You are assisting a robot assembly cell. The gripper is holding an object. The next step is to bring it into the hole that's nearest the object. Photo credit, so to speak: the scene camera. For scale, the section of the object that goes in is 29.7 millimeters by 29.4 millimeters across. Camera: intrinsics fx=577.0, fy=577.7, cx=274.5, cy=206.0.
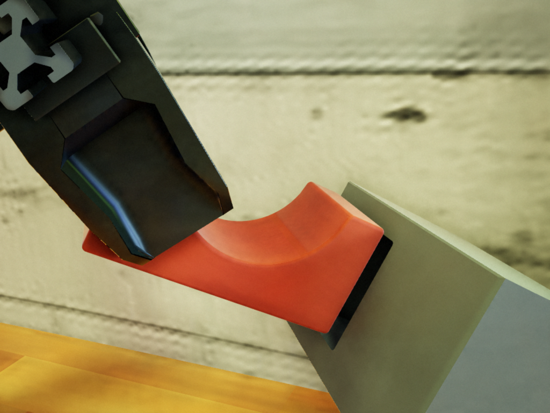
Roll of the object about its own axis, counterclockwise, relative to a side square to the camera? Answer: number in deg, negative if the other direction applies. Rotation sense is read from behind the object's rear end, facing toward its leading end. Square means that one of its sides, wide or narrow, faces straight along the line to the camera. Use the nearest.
-13
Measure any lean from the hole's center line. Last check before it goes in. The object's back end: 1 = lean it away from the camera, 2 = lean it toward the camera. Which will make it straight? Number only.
1
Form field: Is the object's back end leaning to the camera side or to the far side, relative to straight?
The back end leans 2° to the camera side.
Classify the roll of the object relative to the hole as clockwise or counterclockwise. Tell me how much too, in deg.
clockwise, 1 deg
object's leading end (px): (334, 259)
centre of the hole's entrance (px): (340, 273)
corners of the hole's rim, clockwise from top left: (346, 206), (394, 242), (332, 351), (296, 298)
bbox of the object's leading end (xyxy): [291, 193, 387, 335]
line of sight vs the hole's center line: 61 deg
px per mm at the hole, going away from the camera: 1.9
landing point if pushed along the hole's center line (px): (344, 264)
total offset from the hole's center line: 3 mm
